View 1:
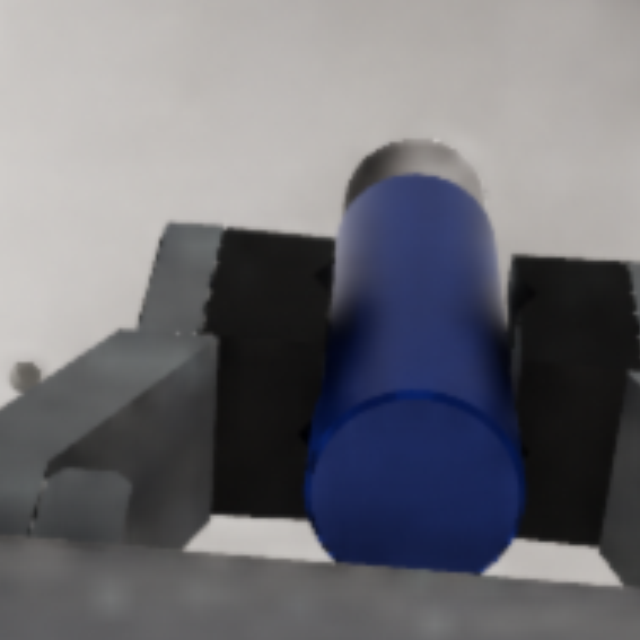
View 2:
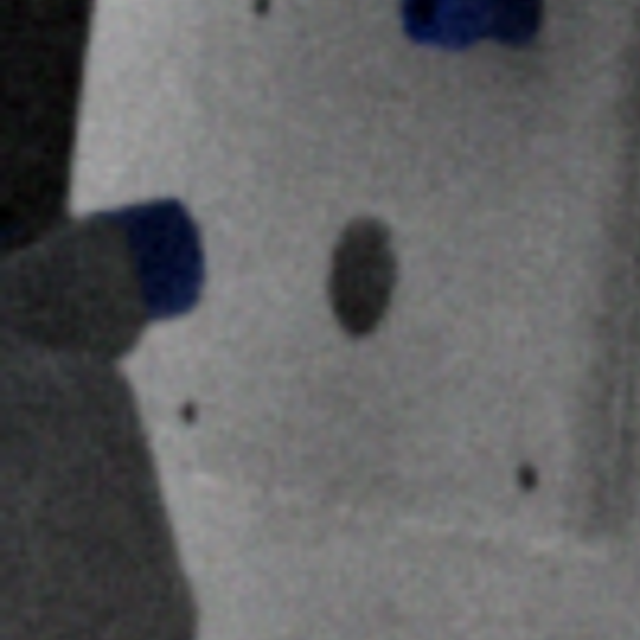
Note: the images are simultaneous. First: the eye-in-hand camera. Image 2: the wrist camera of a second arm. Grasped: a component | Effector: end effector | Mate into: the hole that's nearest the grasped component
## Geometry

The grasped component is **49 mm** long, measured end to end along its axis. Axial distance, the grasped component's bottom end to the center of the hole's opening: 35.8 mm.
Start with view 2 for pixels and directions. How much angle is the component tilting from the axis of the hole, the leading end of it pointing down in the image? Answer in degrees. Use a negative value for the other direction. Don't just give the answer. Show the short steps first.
Leading end at (176, 255)
10 mm back along its center line: (122, 268)
If it were straight, that would be at (122, 250)
The difference has a component of 18.3 px down in the image
At about 7.68 px/mm, that's 18.3 / 7.68 = 2.4 mm
Its rear end leans asin(2.4 / 10) = 14° that way, so its leading end points up in the image
Answer: -14
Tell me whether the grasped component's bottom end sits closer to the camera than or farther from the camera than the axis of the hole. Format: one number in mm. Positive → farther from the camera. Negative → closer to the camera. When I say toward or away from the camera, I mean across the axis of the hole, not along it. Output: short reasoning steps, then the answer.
Leading end at (176, 255), hole at (361, 274)
Gap along the axis ≈ 35.8 mm
Pushed straight in, it lands at (360, 275)
Its miss has a component of 1.1 px farther from the camera
Scale that way ≈ 3.77 px/mm
Offset = 1.1 / 3.77 = 0.3 mm
Answer: 0.3
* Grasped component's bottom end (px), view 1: (415, 249)
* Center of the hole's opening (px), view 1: (415, 210)
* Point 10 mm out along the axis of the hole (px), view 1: (416, 219)
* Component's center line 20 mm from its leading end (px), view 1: (415, 331)
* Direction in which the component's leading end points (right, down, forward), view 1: [0.02, -0.19, 0.98]
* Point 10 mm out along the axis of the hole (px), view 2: (311, 269)
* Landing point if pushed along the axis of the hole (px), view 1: (413, 211)
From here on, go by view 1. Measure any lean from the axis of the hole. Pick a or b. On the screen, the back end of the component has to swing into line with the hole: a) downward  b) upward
b
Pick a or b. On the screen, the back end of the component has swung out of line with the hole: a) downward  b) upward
a
